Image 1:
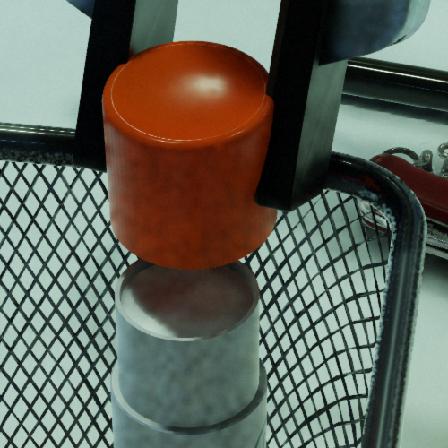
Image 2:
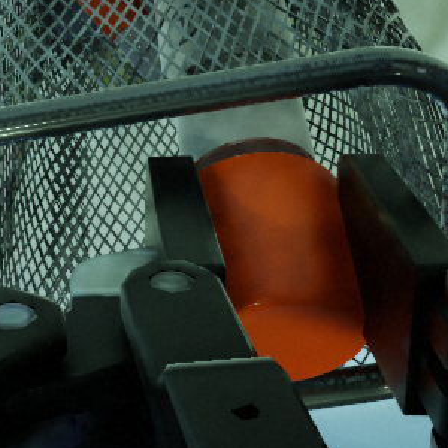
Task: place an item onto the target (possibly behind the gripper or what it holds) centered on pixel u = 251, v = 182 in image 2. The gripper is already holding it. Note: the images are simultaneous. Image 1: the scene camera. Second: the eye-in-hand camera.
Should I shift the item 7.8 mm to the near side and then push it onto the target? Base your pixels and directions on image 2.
Not yet. That move goes the wrong way. Tilt the item's back end 4 deg to the near side, pivoting on its leading end. Move the item 7.8 mm to the far side. Then slide it straight on.
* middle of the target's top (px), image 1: x=186, y=292
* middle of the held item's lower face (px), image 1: x=193, y=213
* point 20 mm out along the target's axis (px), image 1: x=185, y=194
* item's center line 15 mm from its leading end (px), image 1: x=190, y=142
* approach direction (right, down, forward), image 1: [0.02, 0.74, 0.67]
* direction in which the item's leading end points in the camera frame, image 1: [0.04, 0.70, 0.71]
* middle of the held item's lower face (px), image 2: x=255, y=201
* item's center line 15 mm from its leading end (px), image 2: x=269, y=283
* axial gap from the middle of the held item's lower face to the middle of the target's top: 10.1 mm
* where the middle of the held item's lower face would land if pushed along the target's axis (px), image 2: x=246, y=154
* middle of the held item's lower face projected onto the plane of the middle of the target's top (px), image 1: x=194, y=261

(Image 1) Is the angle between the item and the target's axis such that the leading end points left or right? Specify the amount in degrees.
1 deg right

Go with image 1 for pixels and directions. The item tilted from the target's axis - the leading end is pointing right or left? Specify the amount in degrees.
1 deg right

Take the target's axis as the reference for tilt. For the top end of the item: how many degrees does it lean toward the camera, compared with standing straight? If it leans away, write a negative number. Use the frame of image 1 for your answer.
+4°

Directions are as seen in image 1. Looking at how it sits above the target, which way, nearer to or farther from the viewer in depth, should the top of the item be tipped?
Away from the viewer
